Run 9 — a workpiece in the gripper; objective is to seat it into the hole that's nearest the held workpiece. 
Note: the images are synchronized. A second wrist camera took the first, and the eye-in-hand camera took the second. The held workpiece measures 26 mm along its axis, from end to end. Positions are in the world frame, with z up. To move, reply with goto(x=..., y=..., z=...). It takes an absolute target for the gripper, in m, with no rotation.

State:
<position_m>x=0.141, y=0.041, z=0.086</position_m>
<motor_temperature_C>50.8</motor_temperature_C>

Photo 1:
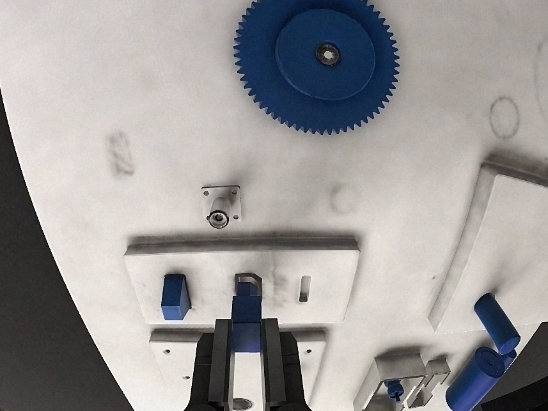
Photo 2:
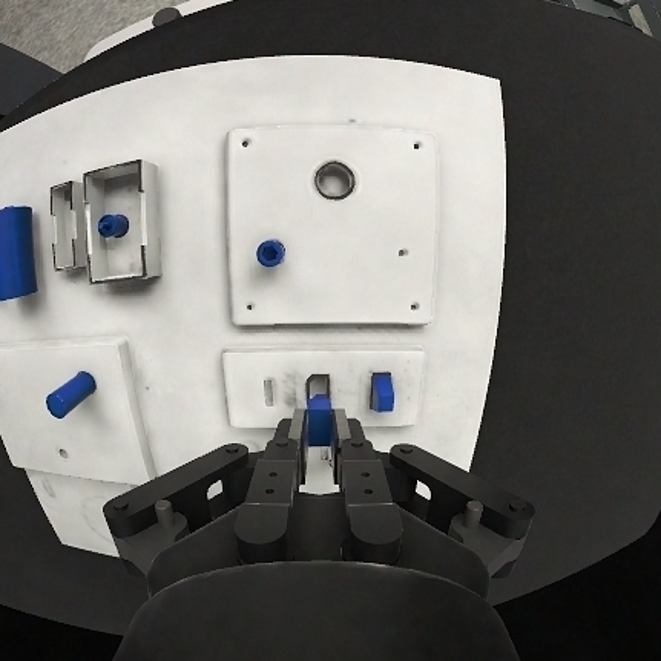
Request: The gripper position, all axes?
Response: x=0.141, y=0.041, z=0.086
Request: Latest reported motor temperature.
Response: 50.8 C
